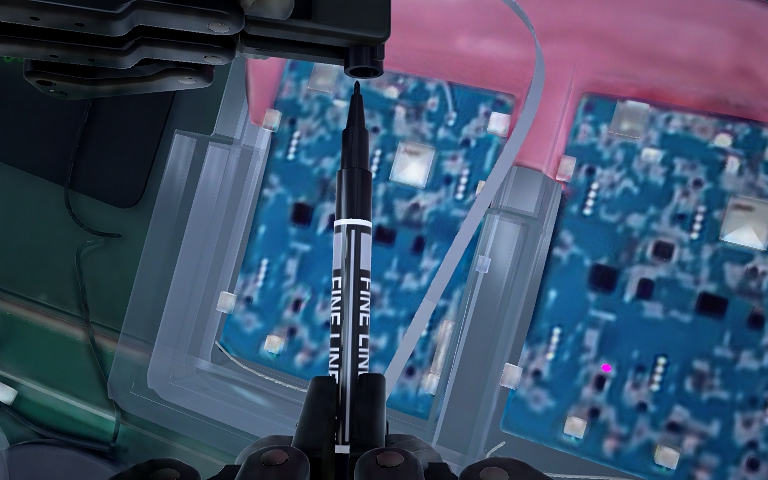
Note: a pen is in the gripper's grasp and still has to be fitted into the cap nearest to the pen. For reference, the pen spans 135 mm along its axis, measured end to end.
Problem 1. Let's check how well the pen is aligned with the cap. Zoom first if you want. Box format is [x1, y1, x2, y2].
[270, 30, 440, 200]
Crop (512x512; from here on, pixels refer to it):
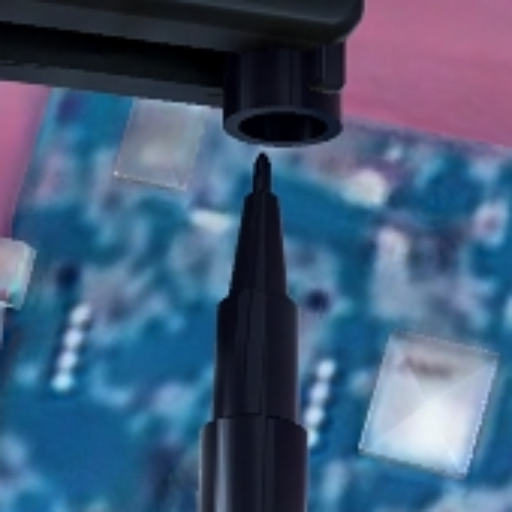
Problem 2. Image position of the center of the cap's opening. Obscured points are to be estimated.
[282, 126]
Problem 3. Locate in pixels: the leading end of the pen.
[263, 153]
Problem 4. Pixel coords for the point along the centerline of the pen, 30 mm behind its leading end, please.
[253, 470]
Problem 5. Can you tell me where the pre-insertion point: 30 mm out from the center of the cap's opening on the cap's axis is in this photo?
[275, 451]
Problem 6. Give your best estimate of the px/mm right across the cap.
11.0
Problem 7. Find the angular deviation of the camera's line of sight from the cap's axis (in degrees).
71 deg
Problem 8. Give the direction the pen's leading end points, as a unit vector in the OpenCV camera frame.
[0.02, -0.98, 0.19]
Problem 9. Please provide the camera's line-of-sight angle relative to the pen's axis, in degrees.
65 deg
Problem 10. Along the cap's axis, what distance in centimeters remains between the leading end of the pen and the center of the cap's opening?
0.26 cm
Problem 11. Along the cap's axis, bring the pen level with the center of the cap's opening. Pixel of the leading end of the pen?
[263, 125]
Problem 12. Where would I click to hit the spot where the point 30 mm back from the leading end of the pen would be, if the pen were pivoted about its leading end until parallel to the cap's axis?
[255, 479]
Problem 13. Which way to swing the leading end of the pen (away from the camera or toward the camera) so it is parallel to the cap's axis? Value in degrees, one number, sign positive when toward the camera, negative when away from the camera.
6
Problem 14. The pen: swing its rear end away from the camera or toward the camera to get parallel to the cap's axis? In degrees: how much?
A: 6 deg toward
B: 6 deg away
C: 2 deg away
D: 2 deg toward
B
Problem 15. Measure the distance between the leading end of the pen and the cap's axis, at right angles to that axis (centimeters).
0.17 cm
